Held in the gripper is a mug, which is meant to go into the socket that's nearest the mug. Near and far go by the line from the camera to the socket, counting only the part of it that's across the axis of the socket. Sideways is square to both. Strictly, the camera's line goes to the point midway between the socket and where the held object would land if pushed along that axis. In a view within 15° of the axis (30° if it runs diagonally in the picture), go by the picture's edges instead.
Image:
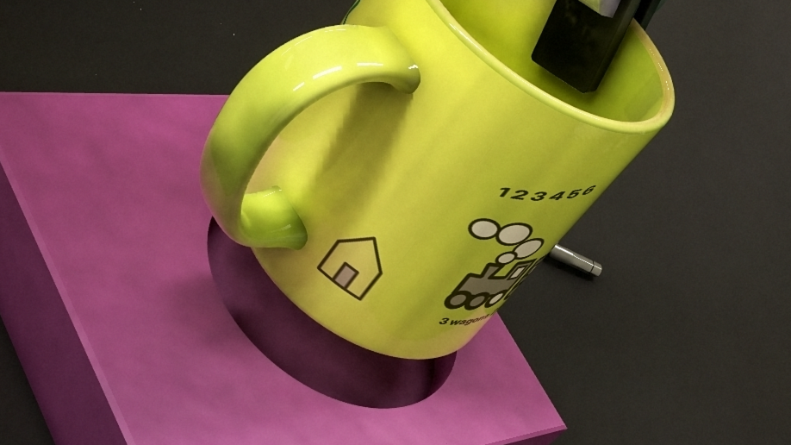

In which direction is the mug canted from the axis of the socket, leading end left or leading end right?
right

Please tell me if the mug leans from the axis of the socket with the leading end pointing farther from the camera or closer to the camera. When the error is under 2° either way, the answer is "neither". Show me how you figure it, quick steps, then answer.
If it were straight, the mug would be seen about 52° from end-on
It's seen about 55° from end-on
Its top leans 55 - 52 = 3° farther from the camera, so its leading end points closer to the camera
=> closer

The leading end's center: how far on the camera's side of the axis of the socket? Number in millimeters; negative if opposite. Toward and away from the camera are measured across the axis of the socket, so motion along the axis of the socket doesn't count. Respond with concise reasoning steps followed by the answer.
Leading end at (361, 250), socket at (337, 286)
Gap along the axis ≈ 8.3 mm
Pushed straight in, it lands at (347, 267)
Its miss has a component of 21.1 px farther from the camera
Scale that way ≈ 2.11 px/mm
Offset = 21.1 / 2.11 = 10.0 mm
=> -10.0
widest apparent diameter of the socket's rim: 287 px
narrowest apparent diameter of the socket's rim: 184 px
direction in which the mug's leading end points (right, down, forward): [-0.52, 0.66, 0.54]
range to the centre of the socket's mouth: 40.7 cm
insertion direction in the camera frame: [-0.53, 0.61, 0.59]
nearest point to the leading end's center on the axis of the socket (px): (351, 269)
